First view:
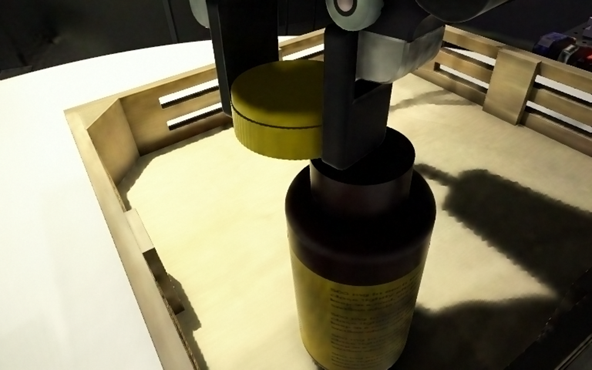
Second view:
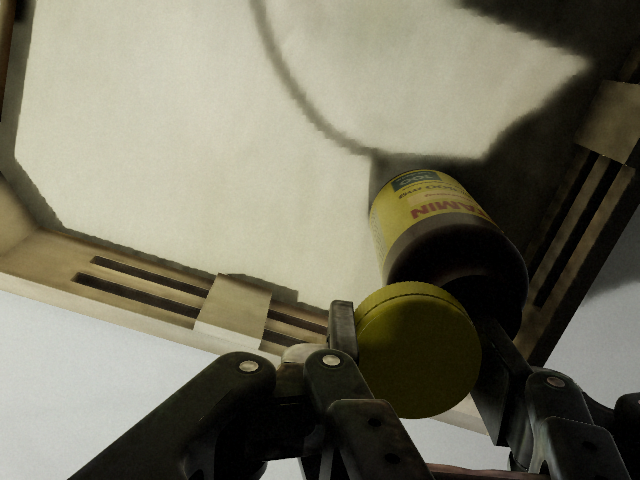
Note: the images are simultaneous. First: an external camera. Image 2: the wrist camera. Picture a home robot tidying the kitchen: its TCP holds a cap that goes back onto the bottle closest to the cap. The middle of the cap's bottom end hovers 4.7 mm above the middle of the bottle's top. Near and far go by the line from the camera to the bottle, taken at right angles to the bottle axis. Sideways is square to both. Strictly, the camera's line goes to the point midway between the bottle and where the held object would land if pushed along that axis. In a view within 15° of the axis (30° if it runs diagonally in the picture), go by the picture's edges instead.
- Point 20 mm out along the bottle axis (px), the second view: [488, 354]
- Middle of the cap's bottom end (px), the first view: [297, 125]
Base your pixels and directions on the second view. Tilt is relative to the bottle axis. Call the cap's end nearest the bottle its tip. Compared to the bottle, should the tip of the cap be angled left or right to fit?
Right.
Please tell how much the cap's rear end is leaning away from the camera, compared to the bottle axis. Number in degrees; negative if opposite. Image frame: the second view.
-4
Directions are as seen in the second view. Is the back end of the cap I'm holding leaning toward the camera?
Yes.
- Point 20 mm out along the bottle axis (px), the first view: [364, 91]
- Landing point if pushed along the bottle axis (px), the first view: [298, 137]
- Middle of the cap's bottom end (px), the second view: [408, 340]
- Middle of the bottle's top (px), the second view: [471, 320]
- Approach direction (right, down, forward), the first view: [0.07, 0.75, 0.66]
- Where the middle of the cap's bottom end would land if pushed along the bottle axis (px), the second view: [406, 332]
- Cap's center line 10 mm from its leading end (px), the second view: [413, 355]
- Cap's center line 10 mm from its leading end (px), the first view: [297, 96]
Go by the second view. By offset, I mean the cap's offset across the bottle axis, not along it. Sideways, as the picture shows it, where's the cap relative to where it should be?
Too far left
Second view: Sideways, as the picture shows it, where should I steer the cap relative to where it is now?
Further right
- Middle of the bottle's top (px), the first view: [361, 150]
